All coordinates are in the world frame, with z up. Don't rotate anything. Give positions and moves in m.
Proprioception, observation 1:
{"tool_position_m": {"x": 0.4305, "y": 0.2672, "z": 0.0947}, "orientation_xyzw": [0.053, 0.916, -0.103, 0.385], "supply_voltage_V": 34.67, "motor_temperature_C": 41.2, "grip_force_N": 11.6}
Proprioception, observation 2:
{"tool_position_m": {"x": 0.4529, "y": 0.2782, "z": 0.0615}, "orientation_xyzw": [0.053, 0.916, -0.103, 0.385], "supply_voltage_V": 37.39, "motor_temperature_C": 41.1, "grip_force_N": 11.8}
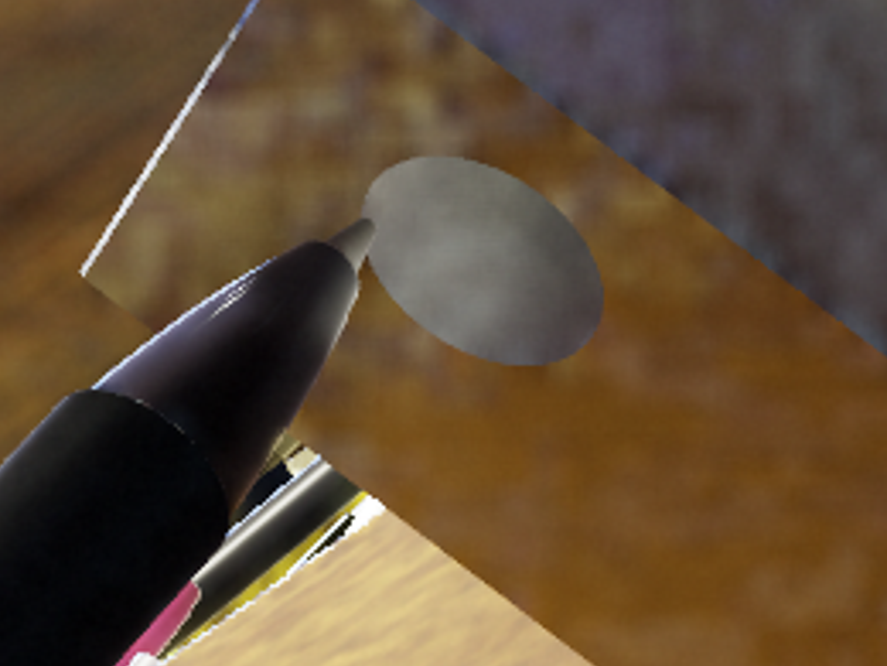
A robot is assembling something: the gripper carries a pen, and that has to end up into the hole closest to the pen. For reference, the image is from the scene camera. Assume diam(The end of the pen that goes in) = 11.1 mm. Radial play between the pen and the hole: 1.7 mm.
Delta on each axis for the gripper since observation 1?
{"x": 0.0224, "y": 0.0110, "z": -0.0332}
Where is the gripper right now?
{"x": 0.4529, "y": 0.2782, "z": 0.0615}
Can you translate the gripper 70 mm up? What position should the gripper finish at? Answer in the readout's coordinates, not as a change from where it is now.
{"x": 0.4529, "y": 0.2782, "z": 0.1315}
